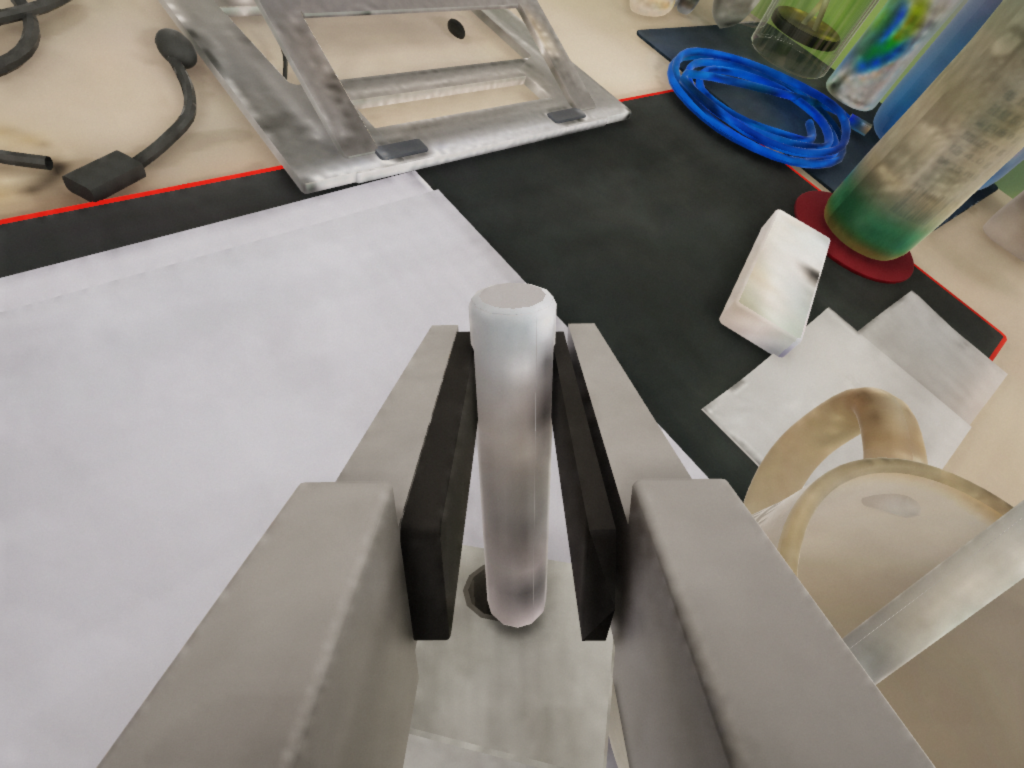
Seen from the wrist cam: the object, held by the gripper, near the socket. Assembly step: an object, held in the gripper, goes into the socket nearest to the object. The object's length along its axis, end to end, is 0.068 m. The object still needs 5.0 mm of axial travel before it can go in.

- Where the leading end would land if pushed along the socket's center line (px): [517, 620]
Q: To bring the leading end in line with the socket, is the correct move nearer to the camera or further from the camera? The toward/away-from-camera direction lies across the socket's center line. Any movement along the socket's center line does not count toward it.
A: Further
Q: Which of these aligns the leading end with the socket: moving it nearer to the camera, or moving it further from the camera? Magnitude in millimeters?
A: Further, 8 mm
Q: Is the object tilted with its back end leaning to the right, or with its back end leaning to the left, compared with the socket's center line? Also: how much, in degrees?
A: Left, 0.3°
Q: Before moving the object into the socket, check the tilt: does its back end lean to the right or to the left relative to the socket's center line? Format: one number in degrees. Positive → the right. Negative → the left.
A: -0.3
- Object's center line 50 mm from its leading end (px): [513, 402]
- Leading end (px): [516, 603]
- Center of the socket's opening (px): [501, 589]
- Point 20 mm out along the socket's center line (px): [499, 518]
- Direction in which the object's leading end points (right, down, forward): [0.01, 0.84, 0.54]
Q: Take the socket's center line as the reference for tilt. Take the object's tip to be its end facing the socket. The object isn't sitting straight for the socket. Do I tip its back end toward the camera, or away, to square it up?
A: Away
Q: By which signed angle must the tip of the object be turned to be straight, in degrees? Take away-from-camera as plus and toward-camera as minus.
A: -6.9°
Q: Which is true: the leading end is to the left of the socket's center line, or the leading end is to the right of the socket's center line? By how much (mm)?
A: Right, 3 mm
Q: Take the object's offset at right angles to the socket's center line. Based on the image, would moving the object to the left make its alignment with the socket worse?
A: No
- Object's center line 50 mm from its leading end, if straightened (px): [514, 383]
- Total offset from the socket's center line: 9 mm
